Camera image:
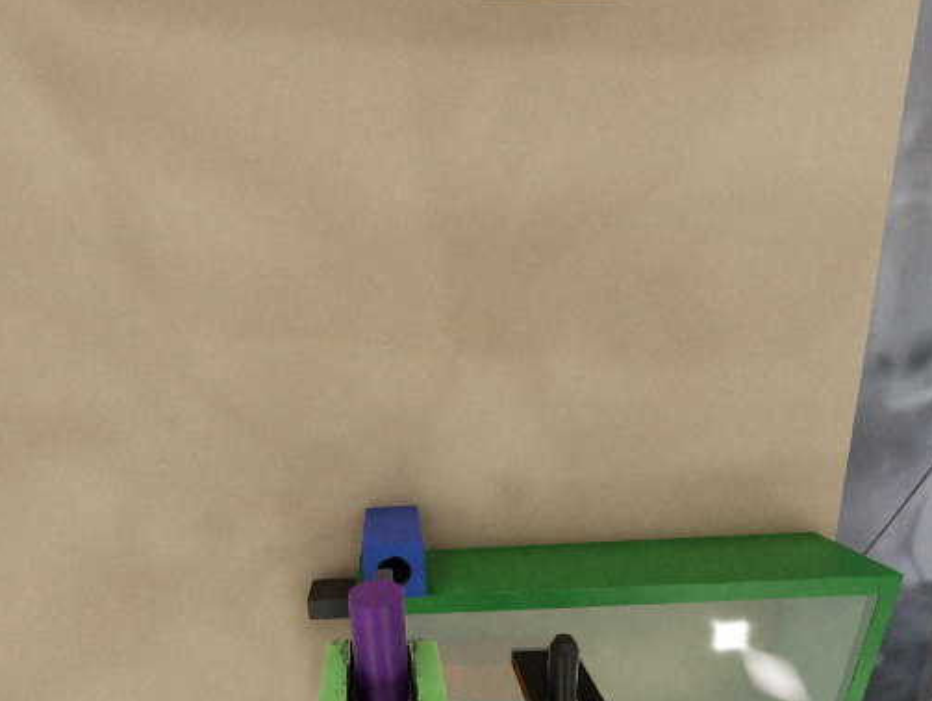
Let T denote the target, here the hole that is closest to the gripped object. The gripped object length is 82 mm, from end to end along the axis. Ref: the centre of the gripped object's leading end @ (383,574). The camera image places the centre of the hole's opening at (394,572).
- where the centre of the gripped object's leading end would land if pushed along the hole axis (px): (383,567)
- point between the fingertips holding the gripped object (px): (381,671)
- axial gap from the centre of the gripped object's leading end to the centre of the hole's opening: 7.4 mm

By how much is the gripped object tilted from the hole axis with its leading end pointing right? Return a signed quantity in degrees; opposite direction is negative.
0

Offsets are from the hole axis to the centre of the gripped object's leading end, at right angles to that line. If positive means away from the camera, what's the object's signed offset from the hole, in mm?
-2.7 mm
